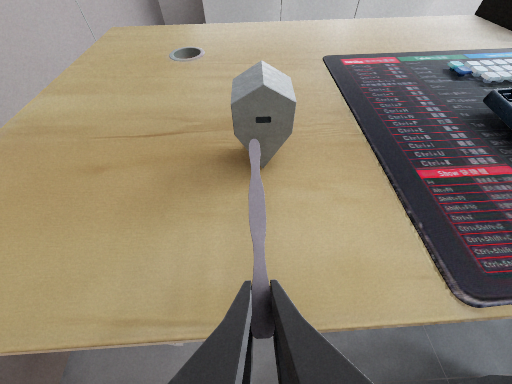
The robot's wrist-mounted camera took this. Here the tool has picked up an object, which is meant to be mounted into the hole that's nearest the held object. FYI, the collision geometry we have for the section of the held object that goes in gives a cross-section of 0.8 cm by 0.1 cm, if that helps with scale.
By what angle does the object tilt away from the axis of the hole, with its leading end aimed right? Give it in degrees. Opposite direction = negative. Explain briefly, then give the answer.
Leading end at (253, 138)
50 mm back along its center line: (256, 195)
If it were straight, that would be at (255, 194)
The difference has a component of 0.9 px right
At about 1.72 px/mm, that's 0.9 / 1.72 = 0.5 mm
Its back end leans asin(0.5 / 50) = 1° that way, so its leading end points left
Answer: -1
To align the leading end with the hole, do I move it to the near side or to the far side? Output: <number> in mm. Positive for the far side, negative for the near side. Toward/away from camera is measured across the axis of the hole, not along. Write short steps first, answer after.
Leading end at (253, 138), hole at (263, 119)
Gap along the axis ≈ 28.8 mm
Pushed straight in, it lands at (253, 115)
Its miss has a component of 4.7 px to the near side
Scale that way ≈ 1.09 px/mm
Offset = 4.7 / 1.09 = 4.3 mm
Answer: 4.3
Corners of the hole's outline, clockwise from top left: (255, 116), (271, 116), (271, 122), (255, 123)
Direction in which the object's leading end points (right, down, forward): [-0.04, -0.80, 0.60]
